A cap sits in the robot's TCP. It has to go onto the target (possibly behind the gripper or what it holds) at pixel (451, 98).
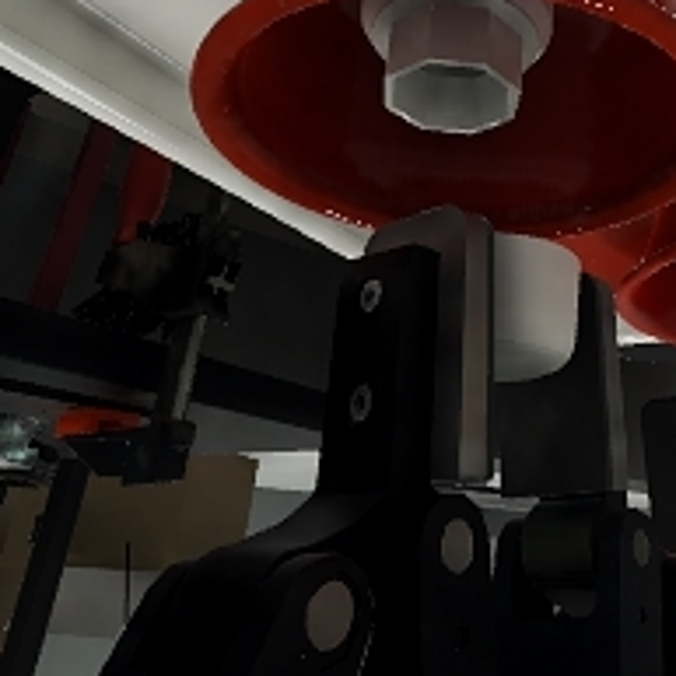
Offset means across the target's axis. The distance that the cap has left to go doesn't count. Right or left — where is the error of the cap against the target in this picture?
Right
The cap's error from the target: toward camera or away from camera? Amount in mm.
Away from camera, 6 mm.
